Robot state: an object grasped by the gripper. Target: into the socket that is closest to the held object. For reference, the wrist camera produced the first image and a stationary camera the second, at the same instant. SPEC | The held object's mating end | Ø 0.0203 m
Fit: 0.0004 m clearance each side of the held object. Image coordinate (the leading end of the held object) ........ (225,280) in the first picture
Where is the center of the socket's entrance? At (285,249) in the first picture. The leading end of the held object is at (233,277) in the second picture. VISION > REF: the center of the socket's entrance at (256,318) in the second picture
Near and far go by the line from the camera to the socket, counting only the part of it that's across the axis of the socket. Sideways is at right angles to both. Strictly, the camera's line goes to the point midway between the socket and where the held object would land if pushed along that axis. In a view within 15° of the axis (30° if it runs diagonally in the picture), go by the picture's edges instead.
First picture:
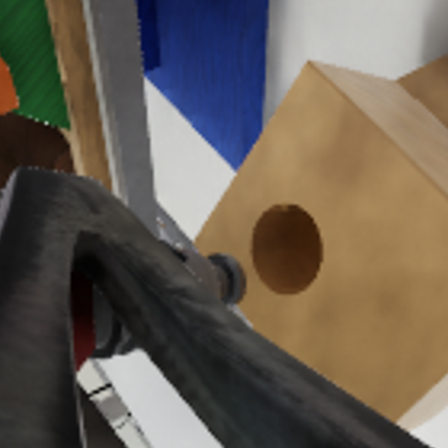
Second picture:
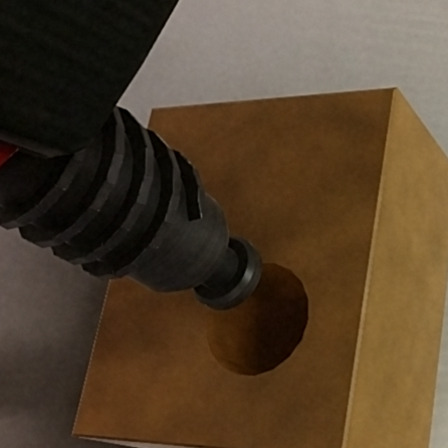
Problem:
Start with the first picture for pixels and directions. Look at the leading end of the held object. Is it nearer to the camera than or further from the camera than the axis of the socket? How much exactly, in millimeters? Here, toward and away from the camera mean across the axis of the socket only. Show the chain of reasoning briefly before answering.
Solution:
The first picture: leading end at (225,280), socket at (285,249)
The second picture: leading end at (233,277), socket at (256,318)
Let g be the gap along the axis, d the offset away from the first picture's camera, and s the offset downward in the first picture
s ≈ 5.4 mm
In the first picture it looks 13.1 mm out along the axis: 0.64 g + 0.77 d - 0.02 s = 13.1
In the second picture it looks 6.2 mm out along the axis: 0.59 g - 0.77 d - 0.26 s = 6.2
Solving: g = 16.9 mm, d = 3.1 mm
=> Further, 3.1 mm
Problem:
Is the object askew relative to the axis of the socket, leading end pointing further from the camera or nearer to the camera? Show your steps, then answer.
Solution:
If it were straight, the object would be seen about 45° from end-on
It's seen about 38° from end-on
Its tail end leans 45 - 38 = 7° nearer to the camera, so its leading end points further from the camera
=> Further
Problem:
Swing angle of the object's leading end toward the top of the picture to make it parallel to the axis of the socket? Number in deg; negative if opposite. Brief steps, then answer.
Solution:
Leading end at (225,280)
30 mm back along its center line: (122,297)
If it were straight, that would be at (110,293)
The difference has a component of 4.7 px toward the bottom of the picture
At about 5.49 px/mm, that's 4.7 / 5.49 = 0.9 mm
Its tail end leans asin(0.9 / 30) = 2° that way, so its leading end points toward the top of the picture
=> -2
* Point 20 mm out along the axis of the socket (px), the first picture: (223,254)
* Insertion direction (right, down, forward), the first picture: [0.78, 0.03, 0.63]
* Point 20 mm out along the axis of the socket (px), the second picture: (188,284)
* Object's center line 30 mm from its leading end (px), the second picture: (91,183)
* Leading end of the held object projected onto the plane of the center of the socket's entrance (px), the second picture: (286,306)
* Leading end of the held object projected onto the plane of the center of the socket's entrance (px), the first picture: (277,274)
